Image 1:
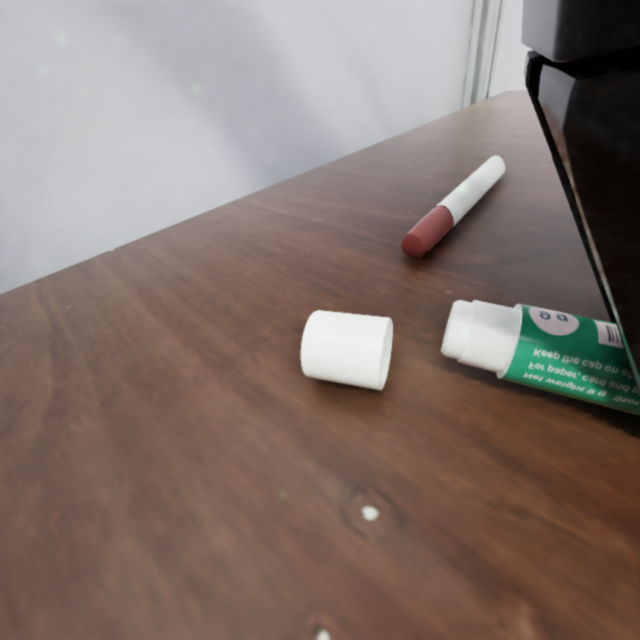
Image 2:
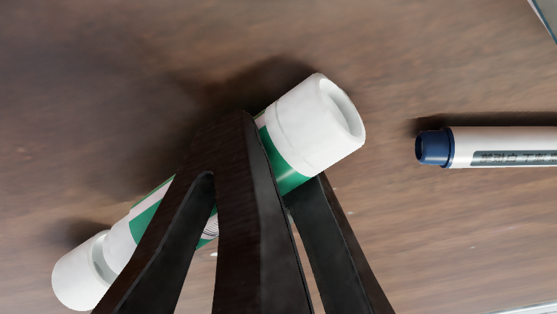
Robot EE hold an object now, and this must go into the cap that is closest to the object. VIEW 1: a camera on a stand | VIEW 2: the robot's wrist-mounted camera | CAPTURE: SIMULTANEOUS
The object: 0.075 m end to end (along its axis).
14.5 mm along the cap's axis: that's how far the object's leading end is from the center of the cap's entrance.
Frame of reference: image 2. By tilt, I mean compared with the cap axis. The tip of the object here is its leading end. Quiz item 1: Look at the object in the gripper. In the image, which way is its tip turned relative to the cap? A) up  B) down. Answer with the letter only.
B
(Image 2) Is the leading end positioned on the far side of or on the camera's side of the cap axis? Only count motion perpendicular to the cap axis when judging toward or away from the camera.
camera's side
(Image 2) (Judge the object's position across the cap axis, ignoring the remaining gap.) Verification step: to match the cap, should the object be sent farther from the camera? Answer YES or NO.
YES
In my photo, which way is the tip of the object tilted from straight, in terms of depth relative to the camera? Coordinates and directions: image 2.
Toward the camera
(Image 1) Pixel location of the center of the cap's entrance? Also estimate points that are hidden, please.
(386, 354)
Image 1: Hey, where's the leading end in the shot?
(447, 327)
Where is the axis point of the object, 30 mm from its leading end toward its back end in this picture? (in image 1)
(579, 357)
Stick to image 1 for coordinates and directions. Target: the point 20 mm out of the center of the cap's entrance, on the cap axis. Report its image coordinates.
(466, 365)
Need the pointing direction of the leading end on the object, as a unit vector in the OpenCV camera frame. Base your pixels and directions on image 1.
[-0.93, -0.24, 0.29]
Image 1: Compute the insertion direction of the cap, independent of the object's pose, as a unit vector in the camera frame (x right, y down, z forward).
[-0.94, -0.11, 0.31]
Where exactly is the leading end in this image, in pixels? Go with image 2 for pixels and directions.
(123, 255)
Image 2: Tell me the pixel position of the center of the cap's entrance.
(116, 259)
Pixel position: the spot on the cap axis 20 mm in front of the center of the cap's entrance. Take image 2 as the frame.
(157, 235)
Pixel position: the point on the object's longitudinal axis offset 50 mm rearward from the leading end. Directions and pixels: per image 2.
(256, 164)
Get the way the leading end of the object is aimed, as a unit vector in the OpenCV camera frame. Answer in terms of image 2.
[-0.75, 0.50, 0.44]
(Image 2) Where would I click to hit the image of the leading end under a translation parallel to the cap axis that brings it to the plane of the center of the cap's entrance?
(94, 272)
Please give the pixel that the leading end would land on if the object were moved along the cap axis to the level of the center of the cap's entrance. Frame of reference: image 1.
(391, 320)
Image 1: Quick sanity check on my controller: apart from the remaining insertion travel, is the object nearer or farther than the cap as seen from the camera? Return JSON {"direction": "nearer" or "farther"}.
{"direction": "farther"}
